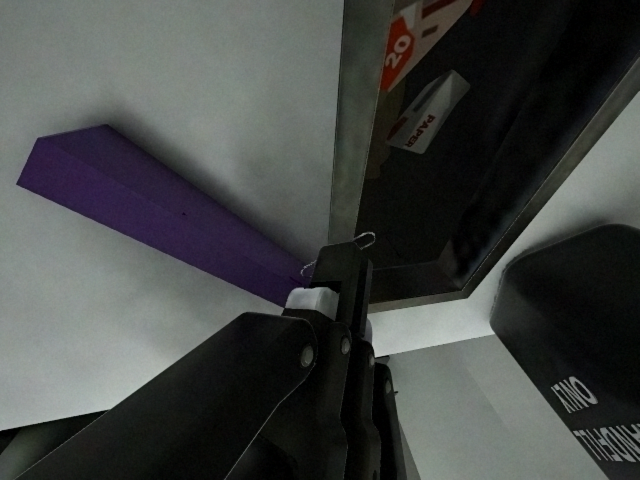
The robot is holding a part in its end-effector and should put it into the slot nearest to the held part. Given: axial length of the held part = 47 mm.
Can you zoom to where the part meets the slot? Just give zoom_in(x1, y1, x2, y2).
zoom_in(260, 210, 360, 310)
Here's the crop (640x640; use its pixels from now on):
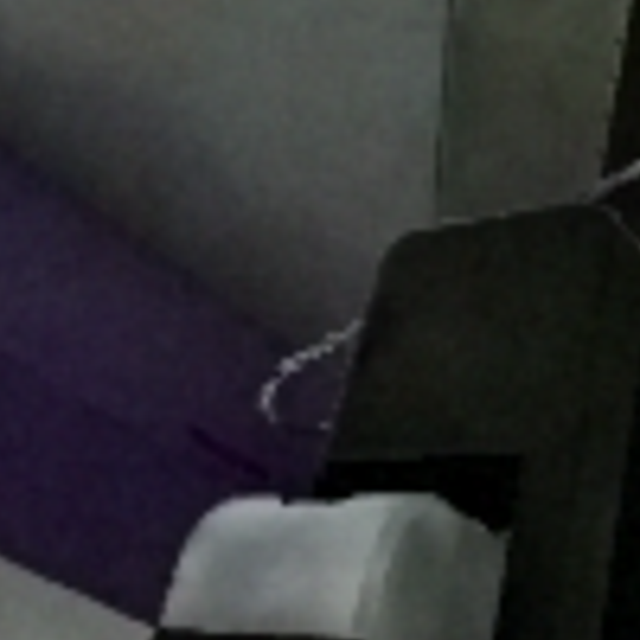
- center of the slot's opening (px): (232, 457)
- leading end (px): (270, 422)
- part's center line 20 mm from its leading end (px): (456, 321)
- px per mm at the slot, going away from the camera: 5.4
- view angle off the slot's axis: 60 degrees
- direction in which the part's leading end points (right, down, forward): [-0.83, 0.49, 0.28]
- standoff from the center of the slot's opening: 0.64 cm
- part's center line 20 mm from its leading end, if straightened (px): (441, 300)
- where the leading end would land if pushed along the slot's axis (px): (218, 459)
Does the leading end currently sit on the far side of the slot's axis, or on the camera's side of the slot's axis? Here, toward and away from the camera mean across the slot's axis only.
camera's side
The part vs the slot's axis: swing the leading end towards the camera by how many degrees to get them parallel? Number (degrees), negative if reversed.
-1
